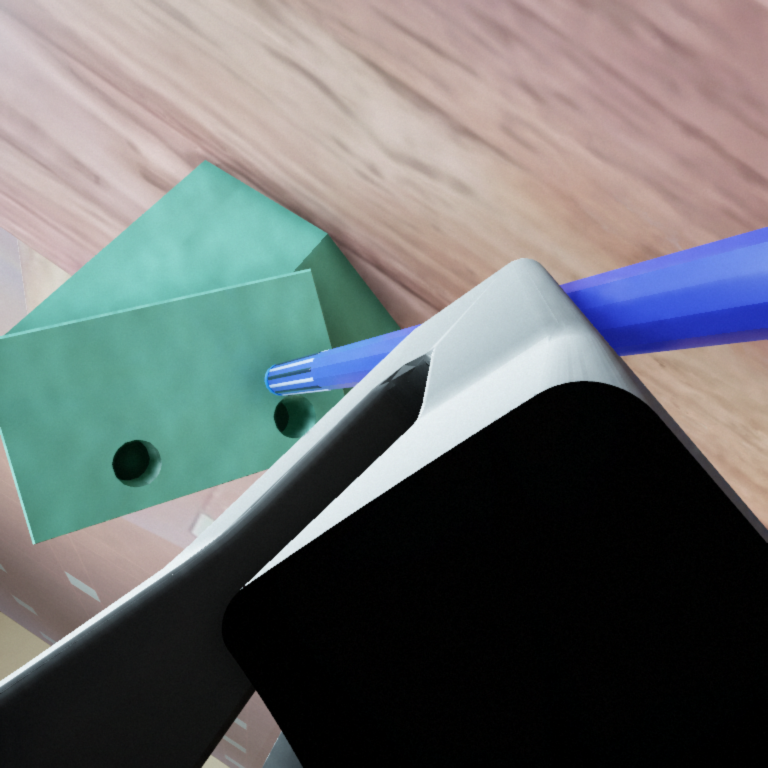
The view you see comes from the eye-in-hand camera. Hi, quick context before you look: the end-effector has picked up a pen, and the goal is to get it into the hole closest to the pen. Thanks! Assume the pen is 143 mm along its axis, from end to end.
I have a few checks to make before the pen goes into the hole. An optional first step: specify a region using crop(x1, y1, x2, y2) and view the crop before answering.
crop(150, 270, 340, 460)
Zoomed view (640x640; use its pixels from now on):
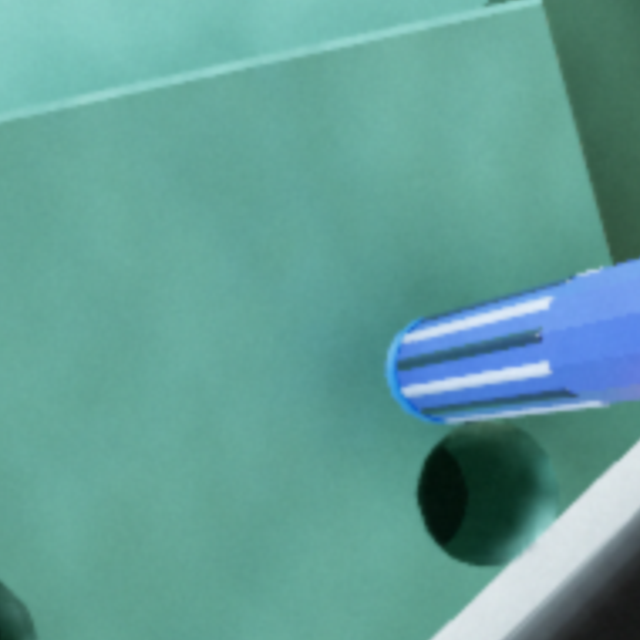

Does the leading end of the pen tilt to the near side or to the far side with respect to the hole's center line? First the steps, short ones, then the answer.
If it were straight, the pen would be seen about 16° from end-on
It's seen about 13° from end-on
Its rear end leans 16 - 13 = 3° to the near side, so its leading end points to the far side
Final answer: far side

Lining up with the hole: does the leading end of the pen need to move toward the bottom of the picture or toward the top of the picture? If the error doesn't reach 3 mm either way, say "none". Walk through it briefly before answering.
Leading end at [434, 370], hole at [488, 493]
Gap along the axis ≈ 2.6 mm
Pushed straight in, it lands at [423, 372]
Its miss has a component of 127.8 px toward the top of the picture
Scale that way ≈ 15.69 px/mm
Offset = 127.8 / 15.69 = 8.1 mm
Final answer: down

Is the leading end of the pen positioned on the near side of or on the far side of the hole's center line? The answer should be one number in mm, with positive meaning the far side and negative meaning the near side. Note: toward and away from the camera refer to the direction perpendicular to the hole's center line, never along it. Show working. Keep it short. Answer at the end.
Leading end at [434, 370], hole at [488, 493]
Gap along the axis ≈ 2.6 mm
Pushed straight in, it lands at [423, 372]
Its miss has a component of 51.5 px to the near side
Scale that way ≈ 15.19 px/mm
Offset = 51.5 / 15.19 = 3.4 mm
Final answer: -3.4

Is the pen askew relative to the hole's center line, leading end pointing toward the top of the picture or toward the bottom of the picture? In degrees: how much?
0°

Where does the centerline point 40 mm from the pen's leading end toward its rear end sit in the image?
[623, 333]

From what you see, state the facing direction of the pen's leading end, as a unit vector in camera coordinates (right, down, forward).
[-0.36, 0.04, 0.93]

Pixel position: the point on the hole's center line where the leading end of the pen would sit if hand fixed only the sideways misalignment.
[500, 493]
